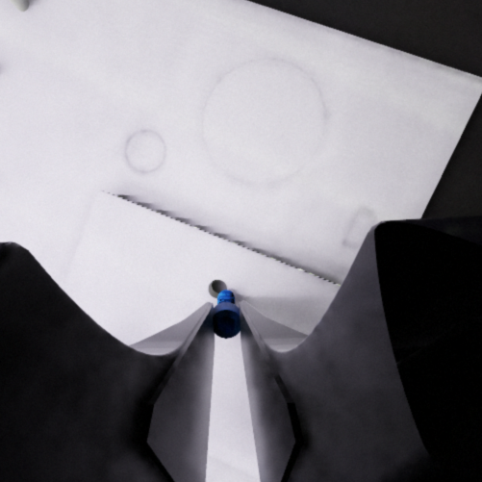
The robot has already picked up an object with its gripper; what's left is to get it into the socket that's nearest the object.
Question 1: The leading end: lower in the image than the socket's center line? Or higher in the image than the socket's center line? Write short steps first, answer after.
Leading end at [226, 297], socket at [217, 289]
Gap along the axis ≈ 1.9 mm
Pushed straight in, it lands at [226, 296]
Its miss has a component of 7.3 px toward the bottom of the picture
Scale that way ≈ 2.02 px/mm
Offset = 7.3 / 2.02 = 3.6 mm
So: Lower
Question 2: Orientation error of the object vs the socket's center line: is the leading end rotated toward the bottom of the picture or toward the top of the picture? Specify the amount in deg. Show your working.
Leading end at [226, 297]
20 mm back along its center line: [226, 315]
If it were straight, that would be at [223, 305]
The difference has a component of 9.4 px toward the bottom of the picture
At about 2.34 px/mm, that's 9.4 / 2.34 = 4.0 mm
Its back end leans asin(4.0 / 20) = 12° that way, so its leading end points toward the top of the picture
So: Up, 12 degrees
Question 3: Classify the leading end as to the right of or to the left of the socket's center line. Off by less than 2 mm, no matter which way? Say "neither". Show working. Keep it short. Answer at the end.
Leading end at [226, 297], socket at [217, 289]
Gap along the axis ≈ 1.9 mm
Pushed straight in, it lands at [226, 296]
Its miss has a component of 8.6 px to the right
Scale that way ≈ 2.04 px/mm
Offset = 8.6 / 2.04 = 4.2 mm
So: Right
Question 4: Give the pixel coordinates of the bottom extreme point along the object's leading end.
[226, 305]
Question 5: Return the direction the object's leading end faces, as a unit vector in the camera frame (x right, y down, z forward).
[0.06, -0.29, 0.96]
